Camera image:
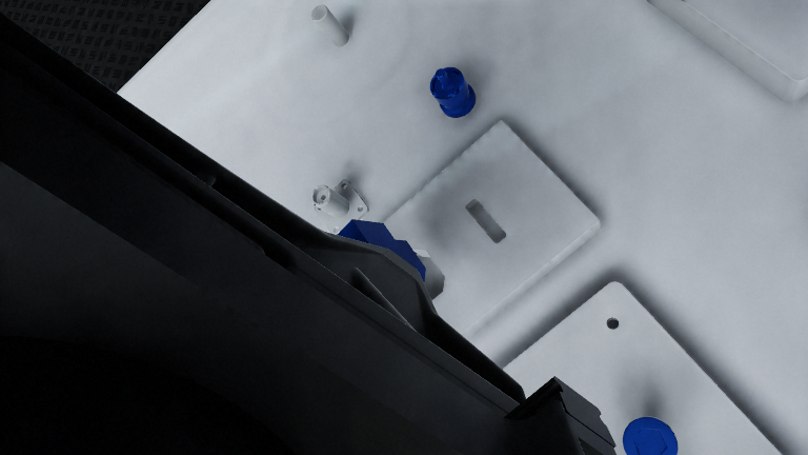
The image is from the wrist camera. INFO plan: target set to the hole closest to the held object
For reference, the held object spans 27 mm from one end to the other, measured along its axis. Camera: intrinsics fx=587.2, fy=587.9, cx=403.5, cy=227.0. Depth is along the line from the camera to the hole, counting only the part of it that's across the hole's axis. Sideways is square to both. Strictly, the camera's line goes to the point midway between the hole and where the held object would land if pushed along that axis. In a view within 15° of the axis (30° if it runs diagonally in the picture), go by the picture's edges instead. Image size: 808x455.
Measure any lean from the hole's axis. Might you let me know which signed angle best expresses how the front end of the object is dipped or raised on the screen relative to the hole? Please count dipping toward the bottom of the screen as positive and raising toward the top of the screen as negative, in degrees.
-14°

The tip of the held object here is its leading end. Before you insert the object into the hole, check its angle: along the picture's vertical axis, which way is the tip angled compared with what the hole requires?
Up
